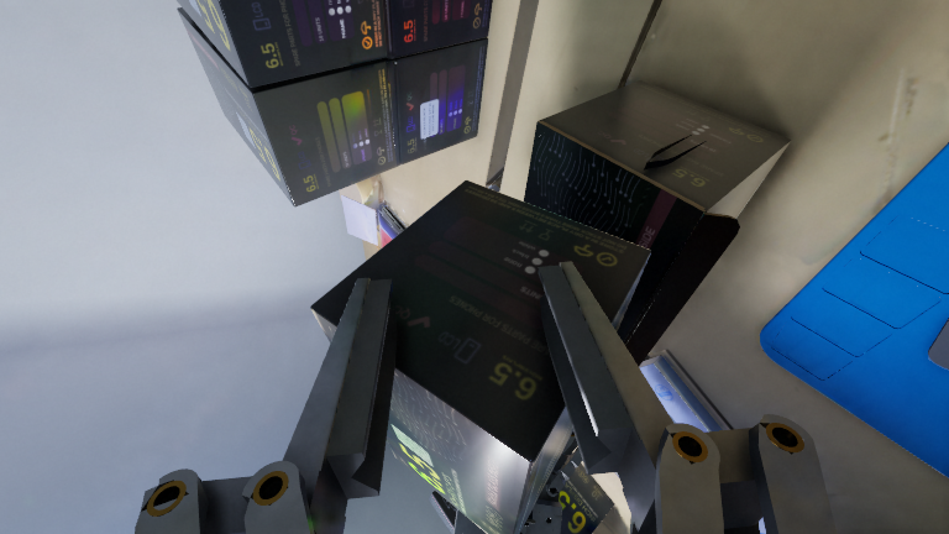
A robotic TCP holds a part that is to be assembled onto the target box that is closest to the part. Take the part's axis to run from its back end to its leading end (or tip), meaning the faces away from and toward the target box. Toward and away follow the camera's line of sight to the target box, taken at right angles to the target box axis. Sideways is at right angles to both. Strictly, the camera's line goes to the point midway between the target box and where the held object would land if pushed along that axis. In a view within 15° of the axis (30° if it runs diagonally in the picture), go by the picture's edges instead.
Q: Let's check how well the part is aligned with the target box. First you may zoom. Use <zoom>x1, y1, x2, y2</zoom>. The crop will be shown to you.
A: <zoom>260, 14, 780, 534</zoom>
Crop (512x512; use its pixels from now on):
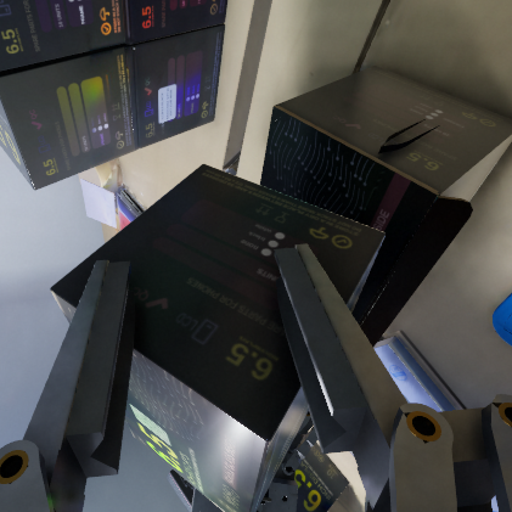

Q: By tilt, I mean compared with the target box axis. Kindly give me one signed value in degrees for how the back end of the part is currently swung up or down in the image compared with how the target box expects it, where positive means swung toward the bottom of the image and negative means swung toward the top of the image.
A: +15°

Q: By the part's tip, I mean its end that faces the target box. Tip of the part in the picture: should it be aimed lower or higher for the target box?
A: lower

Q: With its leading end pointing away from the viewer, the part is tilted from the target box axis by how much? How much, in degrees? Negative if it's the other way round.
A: 4

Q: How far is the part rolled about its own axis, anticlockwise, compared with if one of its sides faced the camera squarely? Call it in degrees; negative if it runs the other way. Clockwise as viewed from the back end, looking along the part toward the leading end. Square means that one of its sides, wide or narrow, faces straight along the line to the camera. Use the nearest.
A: 15

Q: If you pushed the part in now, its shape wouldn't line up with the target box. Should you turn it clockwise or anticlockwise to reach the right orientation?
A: Turn it clockwise.

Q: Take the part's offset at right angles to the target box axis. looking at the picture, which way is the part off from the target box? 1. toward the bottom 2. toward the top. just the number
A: 1

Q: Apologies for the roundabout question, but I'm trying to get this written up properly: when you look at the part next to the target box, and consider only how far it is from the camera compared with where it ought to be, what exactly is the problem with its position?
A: It's too far from the camera

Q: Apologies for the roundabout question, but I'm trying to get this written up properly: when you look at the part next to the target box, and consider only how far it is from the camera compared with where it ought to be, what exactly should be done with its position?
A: Move it closer to the camera
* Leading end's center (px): (269, 301)
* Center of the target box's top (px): (304, 263)
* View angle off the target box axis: 52 deg
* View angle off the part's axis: 57 deg
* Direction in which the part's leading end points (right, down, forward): [0.57, -0.61, 0.55]
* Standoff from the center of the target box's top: 29 mm
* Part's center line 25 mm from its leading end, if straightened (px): (240, 323)
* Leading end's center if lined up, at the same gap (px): (273, 285)
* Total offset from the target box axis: 17 mm
